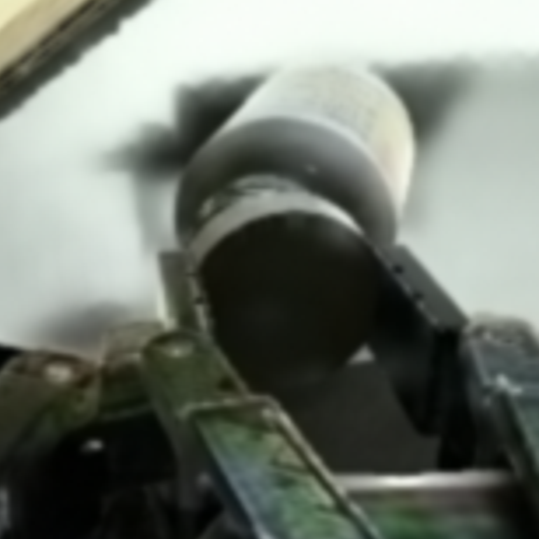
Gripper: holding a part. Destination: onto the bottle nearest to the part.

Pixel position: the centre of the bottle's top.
(255, 271)
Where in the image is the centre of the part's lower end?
(274, 281)
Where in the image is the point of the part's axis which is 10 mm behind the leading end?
(285, 302)
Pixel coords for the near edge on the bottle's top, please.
(287, 207)
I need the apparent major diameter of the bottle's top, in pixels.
156 px
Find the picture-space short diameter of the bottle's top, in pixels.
133 px
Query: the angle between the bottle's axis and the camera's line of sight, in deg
29°
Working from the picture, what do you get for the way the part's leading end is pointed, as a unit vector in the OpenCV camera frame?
[-0.01, -0.41, 0.91]
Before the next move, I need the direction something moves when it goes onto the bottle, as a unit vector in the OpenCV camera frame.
[0.39, -0.43, 0.82]
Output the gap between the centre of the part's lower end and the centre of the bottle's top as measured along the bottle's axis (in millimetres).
10 mm
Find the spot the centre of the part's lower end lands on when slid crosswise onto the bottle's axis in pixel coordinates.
(244, 292)
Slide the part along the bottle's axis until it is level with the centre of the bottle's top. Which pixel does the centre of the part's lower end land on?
(284, 260)
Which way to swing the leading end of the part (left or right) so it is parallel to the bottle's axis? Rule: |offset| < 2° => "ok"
Right
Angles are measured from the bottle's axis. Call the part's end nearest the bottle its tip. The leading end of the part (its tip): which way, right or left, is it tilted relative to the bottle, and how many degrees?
Left, 21°
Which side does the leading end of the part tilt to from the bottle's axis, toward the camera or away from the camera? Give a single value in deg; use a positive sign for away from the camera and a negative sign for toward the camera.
+11
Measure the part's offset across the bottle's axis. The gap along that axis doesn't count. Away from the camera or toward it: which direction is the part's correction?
Away from the camera.
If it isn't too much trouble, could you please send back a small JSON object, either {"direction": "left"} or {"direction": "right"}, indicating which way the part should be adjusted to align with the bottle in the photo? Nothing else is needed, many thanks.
{"direction": "left"}
